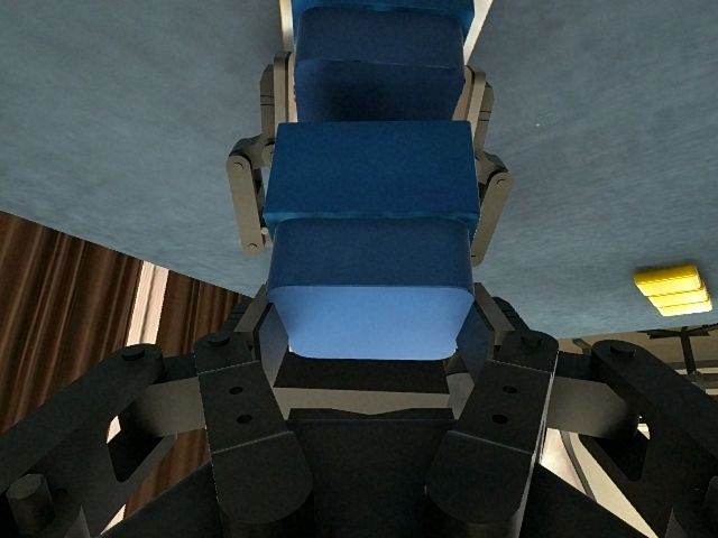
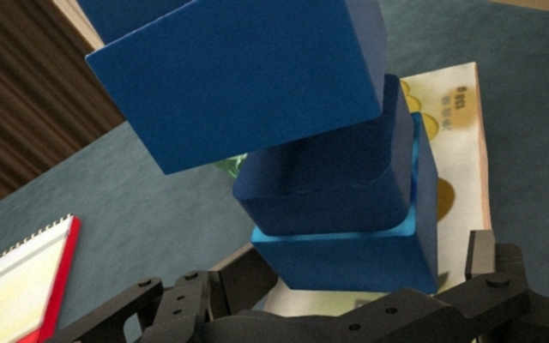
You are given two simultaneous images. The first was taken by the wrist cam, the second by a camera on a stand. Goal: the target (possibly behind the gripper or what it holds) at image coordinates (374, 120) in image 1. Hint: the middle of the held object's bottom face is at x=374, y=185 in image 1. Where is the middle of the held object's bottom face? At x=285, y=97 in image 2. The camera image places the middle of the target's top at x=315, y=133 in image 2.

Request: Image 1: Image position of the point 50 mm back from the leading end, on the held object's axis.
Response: x=371, y=302
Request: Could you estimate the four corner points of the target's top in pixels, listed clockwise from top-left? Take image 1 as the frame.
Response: x=290, y=56, x=472, y=68, x=434, y=167, x=300, y=159
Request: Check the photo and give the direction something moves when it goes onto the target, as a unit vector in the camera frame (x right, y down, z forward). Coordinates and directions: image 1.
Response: [0.03, -0.94, 0.35]
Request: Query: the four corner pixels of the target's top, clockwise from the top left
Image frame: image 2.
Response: x=270, y=103, x=401, y=68, x=389, y=182, x=224, y=201
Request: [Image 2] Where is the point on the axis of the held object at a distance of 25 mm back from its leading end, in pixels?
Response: x=251, y=21
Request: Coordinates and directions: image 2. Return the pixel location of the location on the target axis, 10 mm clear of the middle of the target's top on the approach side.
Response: x=304, y=112
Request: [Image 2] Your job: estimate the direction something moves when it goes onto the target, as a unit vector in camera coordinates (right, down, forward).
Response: [0.45, 0.69, 0.57]
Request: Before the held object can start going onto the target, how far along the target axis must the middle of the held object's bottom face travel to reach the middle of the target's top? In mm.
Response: 23.0 mm
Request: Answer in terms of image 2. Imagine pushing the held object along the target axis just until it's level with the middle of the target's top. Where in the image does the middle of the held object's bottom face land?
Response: x=313, y=148
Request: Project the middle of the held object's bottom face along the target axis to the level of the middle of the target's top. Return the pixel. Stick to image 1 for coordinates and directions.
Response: x=375, y=135
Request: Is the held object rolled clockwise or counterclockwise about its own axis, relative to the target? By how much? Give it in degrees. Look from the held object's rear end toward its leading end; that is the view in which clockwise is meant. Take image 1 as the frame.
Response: Counterclockwise, 6.3°
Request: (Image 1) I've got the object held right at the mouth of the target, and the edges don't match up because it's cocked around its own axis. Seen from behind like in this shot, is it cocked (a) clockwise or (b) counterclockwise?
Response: b
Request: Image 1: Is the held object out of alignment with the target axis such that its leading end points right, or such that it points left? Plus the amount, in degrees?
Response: Right, 0.3°
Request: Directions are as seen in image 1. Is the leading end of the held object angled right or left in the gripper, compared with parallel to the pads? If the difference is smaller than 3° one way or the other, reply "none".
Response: none
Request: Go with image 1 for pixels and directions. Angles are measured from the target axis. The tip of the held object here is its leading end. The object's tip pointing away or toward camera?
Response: away
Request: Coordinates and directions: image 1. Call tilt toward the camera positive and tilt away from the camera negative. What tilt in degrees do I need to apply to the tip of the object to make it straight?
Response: +9.3°
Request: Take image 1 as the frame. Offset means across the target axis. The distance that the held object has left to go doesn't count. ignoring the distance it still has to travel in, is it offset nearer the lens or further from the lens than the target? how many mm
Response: further from the lens, 9.1 mm
